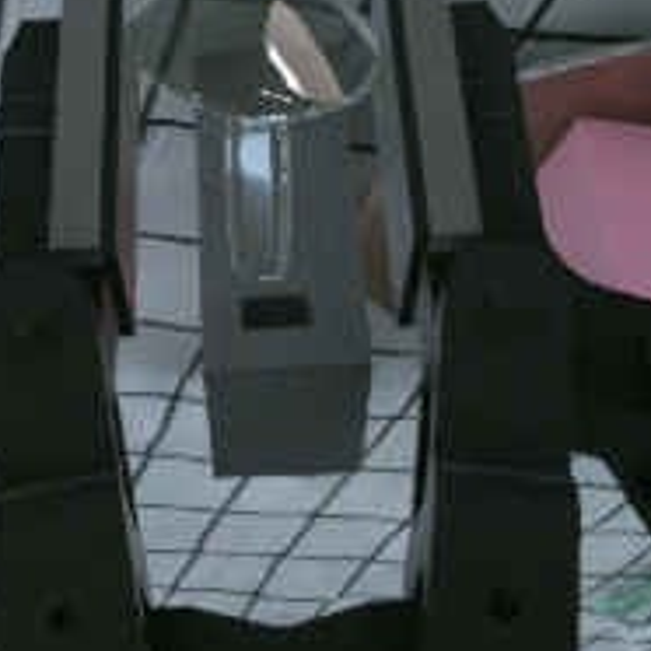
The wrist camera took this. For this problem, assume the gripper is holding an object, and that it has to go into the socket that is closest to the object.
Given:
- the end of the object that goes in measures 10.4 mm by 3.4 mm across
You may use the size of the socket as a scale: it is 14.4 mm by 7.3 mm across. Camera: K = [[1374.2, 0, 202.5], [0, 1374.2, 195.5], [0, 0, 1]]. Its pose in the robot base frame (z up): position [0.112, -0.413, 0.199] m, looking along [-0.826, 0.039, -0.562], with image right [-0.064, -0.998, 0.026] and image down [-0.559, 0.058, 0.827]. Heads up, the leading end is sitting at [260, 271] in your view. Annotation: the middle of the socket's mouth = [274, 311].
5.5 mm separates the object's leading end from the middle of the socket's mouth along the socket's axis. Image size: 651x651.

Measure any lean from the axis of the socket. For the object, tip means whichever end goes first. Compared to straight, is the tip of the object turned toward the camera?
No
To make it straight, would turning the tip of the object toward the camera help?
Yes
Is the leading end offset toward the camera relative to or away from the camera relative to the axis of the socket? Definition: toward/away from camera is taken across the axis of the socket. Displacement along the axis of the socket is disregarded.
away
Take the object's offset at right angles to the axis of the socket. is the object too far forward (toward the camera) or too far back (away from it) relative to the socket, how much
too far back, 5.8 mm
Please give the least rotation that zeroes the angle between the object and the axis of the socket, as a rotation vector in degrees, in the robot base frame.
[0, 15, 0]
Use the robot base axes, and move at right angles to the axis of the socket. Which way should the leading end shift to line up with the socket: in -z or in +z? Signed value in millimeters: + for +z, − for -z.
5.9
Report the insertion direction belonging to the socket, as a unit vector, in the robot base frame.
[-1.00, 0.02, 0.00]
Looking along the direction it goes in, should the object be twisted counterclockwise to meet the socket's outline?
Yes.
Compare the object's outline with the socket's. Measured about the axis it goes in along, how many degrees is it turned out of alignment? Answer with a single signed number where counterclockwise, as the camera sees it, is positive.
-9 degrees
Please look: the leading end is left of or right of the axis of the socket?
left
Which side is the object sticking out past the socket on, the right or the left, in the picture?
left
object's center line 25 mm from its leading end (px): [260, 233]
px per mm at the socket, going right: 5.1
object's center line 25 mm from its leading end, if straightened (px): [258, 199]
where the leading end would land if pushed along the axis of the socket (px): [260, 286]
